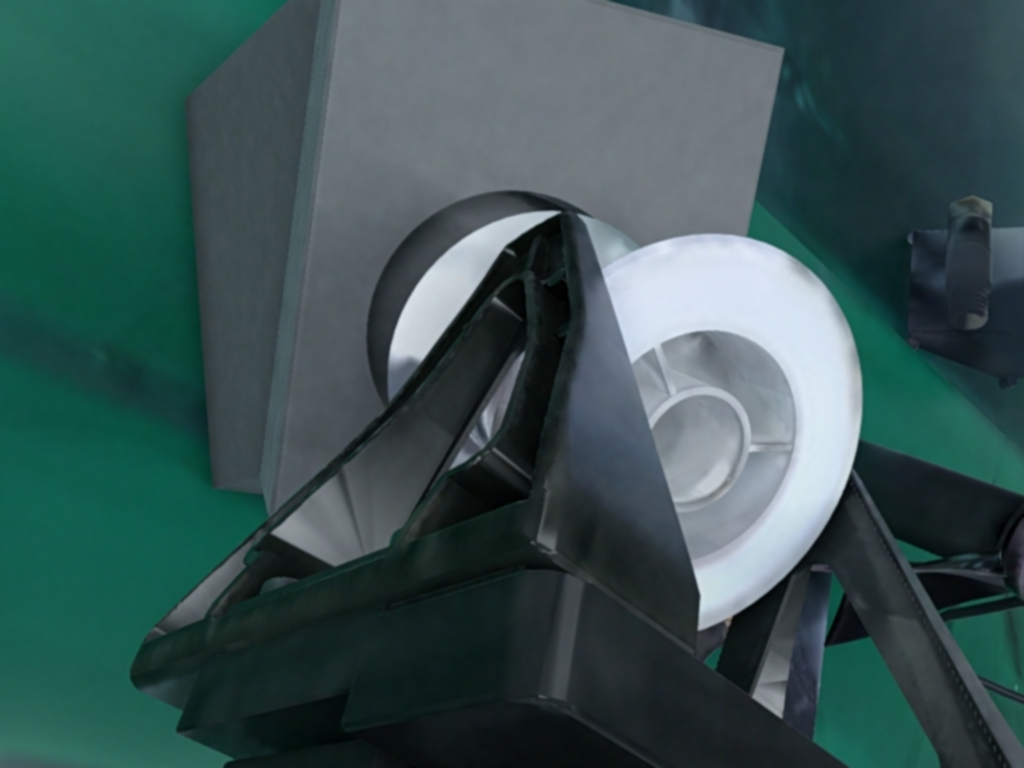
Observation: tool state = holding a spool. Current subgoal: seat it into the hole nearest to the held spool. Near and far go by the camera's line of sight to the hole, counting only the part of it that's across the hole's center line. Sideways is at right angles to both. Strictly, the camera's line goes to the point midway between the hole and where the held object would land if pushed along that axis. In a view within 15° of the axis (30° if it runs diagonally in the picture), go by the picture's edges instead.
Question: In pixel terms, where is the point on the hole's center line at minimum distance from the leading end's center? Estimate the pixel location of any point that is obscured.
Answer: (548, 353)
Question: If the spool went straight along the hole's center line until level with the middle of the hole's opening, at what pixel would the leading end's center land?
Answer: (506, 349)
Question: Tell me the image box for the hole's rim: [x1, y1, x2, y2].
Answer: [366, 191, 645, 473]
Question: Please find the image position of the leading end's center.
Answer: (541, 368)
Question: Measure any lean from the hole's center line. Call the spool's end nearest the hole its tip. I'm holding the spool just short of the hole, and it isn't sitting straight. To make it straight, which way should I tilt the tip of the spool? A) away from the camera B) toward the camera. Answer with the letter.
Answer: A
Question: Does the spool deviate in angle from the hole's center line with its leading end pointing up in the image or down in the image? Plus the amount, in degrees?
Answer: up, 1 deg
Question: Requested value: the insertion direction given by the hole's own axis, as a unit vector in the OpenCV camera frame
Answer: [-0.31, -0.20, 0.93]
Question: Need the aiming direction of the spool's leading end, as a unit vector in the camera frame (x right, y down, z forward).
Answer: [-0.40, -0.26, 0.88]
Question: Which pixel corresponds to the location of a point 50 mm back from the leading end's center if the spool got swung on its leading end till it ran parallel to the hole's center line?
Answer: (647, 425)
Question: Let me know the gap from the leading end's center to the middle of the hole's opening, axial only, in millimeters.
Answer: 23.8 mm
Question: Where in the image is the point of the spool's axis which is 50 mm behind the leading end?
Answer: (672, 444)
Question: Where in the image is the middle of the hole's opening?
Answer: (512, 336)
